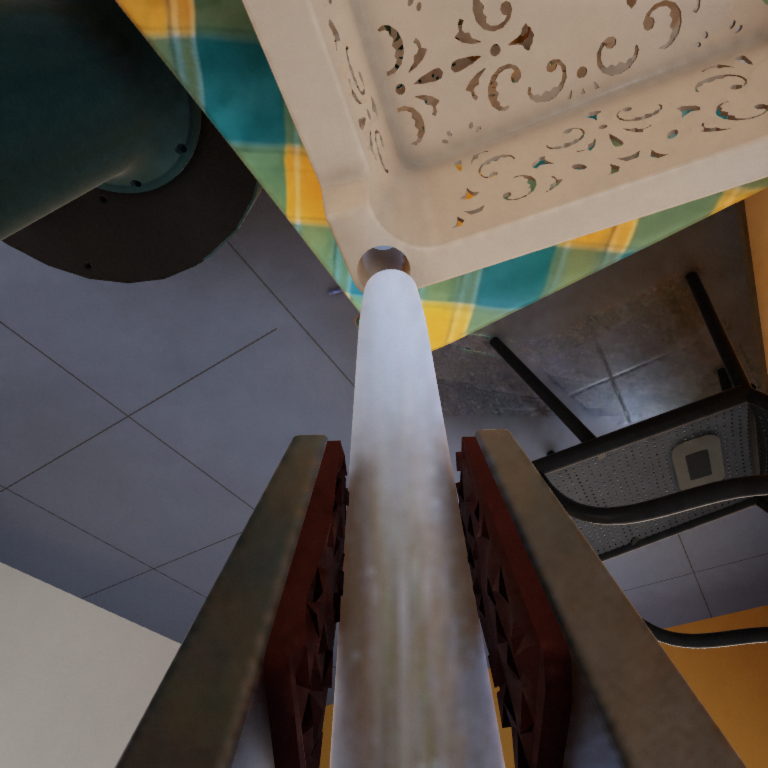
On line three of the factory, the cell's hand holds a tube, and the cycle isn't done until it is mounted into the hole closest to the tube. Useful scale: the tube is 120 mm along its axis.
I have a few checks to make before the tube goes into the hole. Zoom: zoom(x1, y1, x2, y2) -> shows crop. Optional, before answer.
zoom(250, 190, 540, 480)
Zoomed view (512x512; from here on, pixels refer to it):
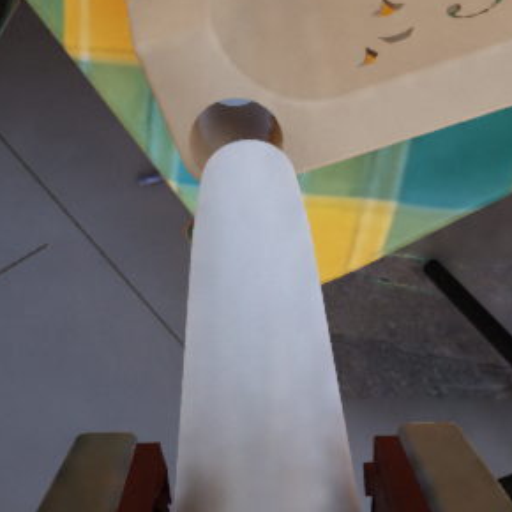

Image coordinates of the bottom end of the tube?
[248, 183]

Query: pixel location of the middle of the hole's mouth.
[235, 143]

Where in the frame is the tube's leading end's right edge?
[296, 181]

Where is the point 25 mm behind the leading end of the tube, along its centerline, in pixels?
[253, 268]

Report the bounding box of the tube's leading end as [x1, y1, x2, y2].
[200, 138, 296, 224]

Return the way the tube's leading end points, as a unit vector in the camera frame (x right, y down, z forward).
[-0.01, -0.61, 0.79]

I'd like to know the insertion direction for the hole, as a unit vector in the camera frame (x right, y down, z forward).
[-0.01, -0.64, 0.77]

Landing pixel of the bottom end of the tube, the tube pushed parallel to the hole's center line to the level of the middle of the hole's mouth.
[247, 141]

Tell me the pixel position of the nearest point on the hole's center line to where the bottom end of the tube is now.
[236, 184]

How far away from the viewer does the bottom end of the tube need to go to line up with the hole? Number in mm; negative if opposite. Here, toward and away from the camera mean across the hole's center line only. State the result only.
0

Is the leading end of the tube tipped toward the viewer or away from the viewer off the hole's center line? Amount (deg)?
2 degrees away
